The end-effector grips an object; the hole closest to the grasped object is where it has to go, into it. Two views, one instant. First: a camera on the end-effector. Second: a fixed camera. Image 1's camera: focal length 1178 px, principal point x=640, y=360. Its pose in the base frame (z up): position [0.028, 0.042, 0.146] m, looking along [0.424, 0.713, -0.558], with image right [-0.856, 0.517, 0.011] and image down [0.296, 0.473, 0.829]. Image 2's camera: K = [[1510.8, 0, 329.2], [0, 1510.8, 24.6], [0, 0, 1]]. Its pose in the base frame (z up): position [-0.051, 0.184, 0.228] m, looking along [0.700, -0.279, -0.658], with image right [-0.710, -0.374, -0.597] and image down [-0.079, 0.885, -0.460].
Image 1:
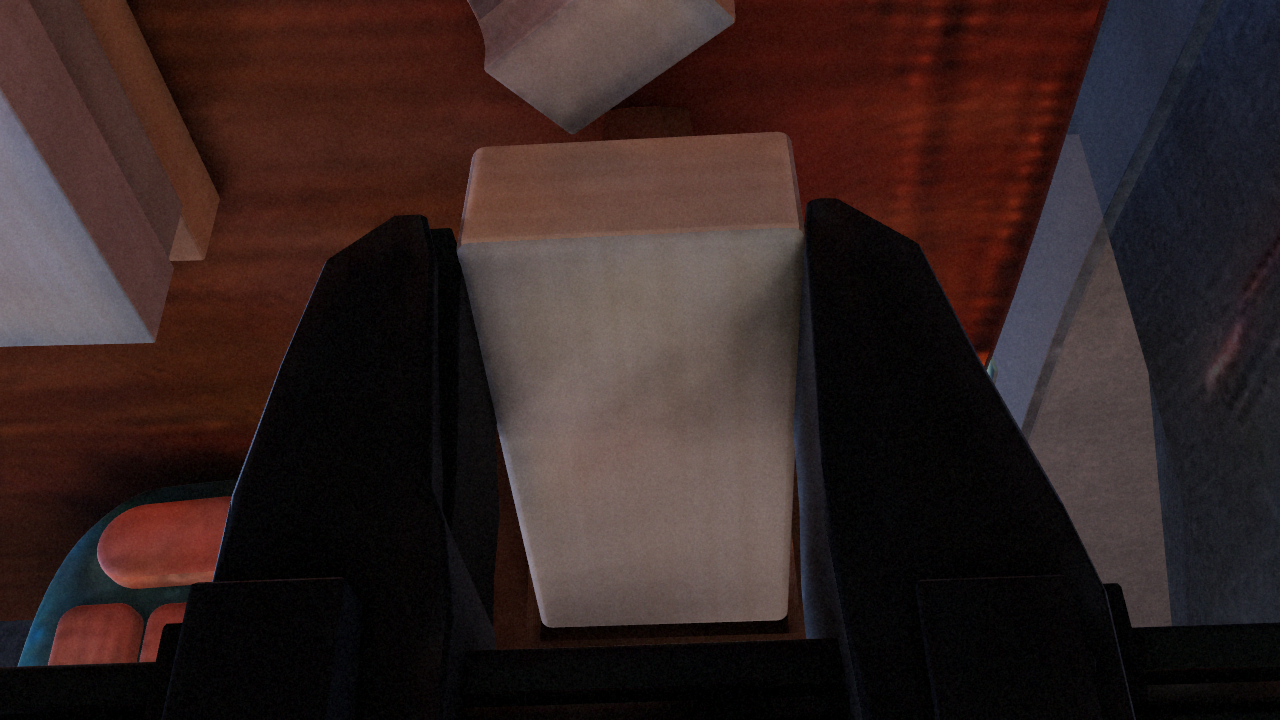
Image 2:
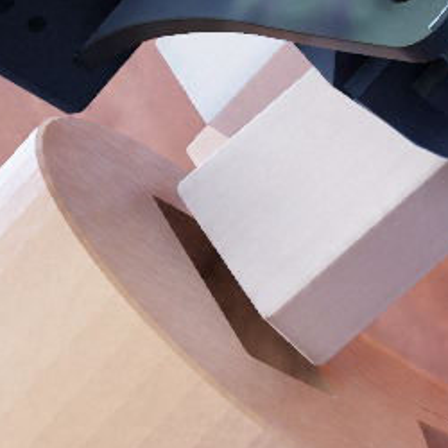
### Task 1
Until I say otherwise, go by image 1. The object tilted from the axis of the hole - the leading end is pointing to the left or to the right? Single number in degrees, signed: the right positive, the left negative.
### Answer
1.4
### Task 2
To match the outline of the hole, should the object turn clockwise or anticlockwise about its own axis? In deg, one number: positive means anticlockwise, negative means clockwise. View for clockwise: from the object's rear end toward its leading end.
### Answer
0.8
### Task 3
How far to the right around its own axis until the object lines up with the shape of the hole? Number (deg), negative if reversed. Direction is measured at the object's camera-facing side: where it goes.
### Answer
0.8
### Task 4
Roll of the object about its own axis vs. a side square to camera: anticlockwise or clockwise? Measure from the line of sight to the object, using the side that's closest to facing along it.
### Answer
Clockwise
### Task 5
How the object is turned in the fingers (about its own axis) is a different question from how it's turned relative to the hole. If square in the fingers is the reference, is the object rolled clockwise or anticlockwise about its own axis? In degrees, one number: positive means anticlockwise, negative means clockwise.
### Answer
-0.5
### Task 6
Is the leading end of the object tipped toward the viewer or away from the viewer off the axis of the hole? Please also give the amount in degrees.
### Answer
10.4° toward
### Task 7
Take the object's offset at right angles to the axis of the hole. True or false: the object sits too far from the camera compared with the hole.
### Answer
False
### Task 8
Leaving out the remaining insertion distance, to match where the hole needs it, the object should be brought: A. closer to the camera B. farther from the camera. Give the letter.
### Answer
B
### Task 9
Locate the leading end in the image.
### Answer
x=663, y=575
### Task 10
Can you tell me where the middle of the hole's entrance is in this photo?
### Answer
x=661, y=566
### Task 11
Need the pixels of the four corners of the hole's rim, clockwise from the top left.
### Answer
x=530, y=504, x=787, y=495, x=801, y=632, x=526, y=641
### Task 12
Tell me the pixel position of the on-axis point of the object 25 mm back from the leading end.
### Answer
x=652, y=447
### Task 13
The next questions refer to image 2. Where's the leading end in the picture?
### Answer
x=243, y=276
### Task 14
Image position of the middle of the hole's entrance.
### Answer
x=241, y=293
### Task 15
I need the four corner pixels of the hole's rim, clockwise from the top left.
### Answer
x=149, y=192, x=236, y=241, x=339, y=400, x=248, y=355
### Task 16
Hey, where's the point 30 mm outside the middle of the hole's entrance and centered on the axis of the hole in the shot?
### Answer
x=390, y=132
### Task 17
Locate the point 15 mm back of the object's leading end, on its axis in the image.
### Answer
x=327, y=202
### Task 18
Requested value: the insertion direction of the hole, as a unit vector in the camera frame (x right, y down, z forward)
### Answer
[-0.67, 0.73, 0.10]
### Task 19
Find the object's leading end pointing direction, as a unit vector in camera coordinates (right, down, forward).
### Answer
[-0.76, 0.65, -0.04]
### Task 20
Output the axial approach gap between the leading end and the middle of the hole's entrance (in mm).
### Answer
2.4
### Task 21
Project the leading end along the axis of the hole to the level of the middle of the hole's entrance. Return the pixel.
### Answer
x=231, y=288
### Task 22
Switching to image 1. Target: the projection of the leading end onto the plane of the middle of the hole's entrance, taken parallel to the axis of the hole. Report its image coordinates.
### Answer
x=664, y=583
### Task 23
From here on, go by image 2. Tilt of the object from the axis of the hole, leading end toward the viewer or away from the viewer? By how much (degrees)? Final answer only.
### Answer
8.6° toward
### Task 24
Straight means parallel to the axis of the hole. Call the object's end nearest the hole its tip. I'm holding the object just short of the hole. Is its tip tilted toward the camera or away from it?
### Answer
Toward the camera.
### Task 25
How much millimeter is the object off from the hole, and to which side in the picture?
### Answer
1.4 mm to the left
